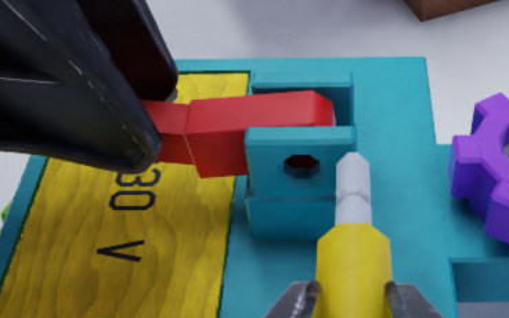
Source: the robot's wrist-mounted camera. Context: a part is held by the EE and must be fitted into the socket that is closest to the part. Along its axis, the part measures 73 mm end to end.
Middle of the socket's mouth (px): [301, 170]
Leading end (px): [352, 160]
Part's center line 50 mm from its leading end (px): [354, 303]
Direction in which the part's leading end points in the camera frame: [0.01, -0.52, 0.85]
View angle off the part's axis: 34°
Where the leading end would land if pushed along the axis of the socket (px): [352, 149]
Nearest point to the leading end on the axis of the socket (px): [300, 181]

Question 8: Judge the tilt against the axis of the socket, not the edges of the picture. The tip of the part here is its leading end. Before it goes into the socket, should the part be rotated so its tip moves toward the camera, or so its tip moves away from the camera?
It should be rotated so its tip moves toward the camera.

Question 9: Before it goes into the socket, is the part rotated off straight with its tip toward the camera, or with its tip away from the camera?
It's rotated with its tip away from the camera.

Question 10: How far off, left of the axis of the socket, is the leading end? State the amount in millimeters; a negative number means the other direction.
-13.0

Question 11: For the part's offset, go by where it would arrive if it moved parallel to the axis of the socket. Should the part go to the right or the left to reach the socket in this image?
The left

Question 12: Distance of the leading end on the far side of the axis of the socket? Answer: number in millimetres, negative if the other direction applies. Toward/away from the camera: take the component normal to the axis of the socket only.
-8.7
